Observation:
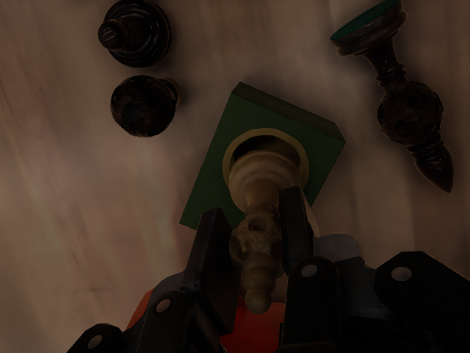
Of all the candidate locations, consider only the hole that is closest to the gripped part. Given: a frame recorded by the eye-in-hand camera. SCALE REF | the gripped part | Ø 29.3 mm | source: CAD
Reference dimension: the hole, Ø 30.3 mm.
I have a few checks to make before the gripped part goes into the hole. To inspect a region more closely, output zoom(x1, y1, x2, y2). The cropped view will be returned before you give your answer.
zoom(120, 50, 410, 340)
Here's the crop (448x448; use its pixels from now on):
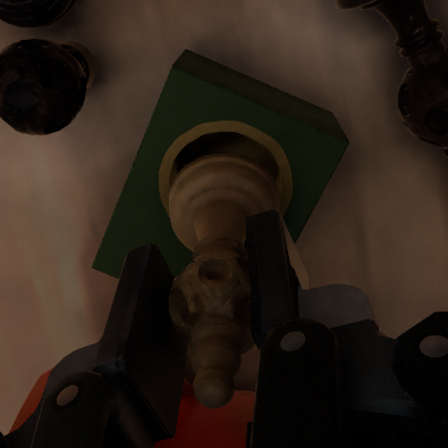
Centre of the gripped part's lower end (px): (224, 199)
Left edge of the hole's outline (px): (168, 179)
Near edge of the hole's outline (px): (230, 130)
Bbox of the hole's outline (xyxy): [169, 131, 281, 236]
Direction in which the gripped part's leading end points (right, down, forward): [0.10, -0.49, 0.86]
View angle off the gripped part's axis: 30°
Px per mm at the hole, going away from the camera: 3.5
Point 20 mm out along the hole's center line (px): (221, 212)
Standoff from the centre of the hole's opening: 0.0034 m
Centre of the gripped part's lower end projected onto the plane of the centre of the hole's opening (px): (224, 195)

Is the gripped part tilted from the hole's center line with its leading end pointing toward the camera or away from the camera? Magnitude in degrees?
Toward, 9°

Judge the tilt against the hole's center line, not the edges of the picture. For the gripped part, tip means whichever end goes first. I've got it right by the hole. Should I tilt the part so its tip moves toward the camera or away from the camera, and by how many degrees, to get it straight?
Tip away from the camera, 9°

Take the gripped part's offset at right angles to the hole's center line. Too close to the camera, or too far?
Too far.

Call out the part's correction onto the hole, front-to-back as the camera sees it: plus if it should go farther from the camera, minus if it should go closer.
-2.9 mm

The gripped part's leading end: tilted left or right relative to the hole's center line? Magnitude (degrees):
Left, 1°

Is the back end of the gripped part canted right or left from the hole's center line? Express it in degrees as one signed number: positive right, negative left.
1
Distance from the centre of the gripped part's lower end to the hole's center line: 0.0029 m
